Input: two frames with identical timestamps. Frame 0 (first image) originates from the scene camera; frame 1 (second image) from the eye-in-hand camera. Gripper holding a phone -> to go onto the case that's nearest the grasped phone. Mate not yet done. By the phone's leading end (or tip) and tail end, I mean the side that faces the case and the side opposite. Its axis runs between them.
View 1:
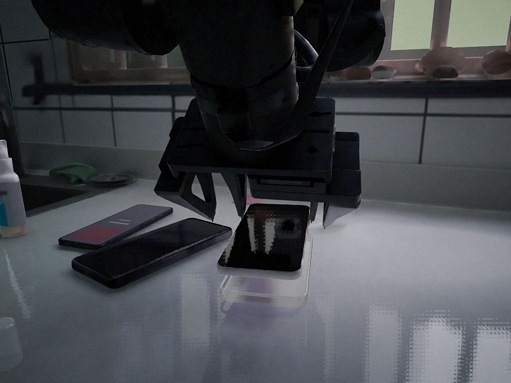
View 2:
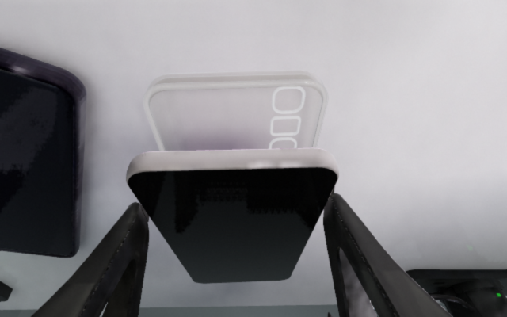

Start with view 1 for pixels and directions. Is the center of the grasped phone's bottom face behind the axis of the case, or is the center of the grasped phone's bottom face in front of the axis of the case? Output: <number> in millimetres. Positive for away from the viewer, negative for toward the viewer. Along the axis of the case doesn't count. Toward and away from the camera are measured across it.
-3.6

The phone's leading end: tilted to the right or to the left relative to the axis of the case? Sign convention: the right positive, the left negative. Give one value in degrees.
1

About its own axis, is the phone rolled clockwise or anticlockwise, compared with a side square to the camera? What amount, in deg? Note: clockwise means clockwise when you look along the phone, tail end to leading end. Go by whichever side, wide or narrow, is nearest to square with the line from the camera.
9° clockwise

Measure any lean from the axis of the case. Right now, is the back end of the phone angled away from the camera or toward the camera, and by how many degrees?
Toward the camera, 5 degrees

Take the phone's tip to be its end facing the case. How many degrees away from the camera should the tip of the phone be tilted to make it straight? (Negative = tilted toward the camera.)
-5°

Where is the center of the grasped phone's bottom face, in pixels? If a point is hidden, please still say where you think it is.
(270, 238)

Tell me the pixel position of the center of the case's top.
(273, 256)

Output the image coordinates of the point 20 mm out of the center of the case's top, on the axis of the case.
(273, 237)

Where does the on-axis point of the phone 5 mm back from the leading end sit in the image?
(270, 234)

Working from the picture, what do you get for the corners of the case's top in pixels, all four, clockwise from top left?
(250, 228), (313, 232), (307, 298), (215, 290)

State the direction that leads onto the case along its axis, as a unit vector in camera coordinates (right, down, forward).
[0.01, 0.97, 0.25]

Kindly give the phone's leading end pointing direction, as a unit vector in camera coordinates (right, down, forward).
[0.03, 0.94, 0.33]

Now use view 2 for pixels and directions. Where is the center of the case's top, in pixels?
(242, 197)

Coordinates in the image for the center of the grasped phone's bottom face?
(239, 232)

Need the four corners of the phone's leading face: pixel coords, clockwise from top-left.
(124, 149), (338, 144), (287, 267), (195, 271)

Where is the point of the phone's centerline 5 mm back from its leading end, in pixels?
(239, 241)

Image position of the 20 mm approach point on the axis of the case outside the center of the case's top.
(243, 228)

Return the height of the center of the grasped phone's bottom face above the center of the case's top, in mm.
20.4

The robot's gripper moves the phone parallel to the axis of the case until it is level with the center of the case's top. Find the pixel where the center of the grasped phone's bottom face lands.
(238, 200)

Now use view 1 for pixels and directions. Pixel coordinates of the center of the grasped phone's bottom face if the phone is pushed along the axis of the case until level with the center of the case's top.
(270, 257)

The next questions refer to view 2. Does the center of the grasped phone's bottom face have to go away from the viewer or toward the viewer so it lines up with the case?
toward

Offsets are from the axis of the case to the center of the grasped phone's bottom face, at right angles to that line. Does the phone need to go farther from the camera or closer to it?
Closer to the camera, by 3.9 mm.

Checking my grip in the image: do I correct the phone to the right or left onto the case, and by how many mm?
Right, 2.0 mm

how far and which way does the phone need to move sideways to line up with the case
2.0 mm right
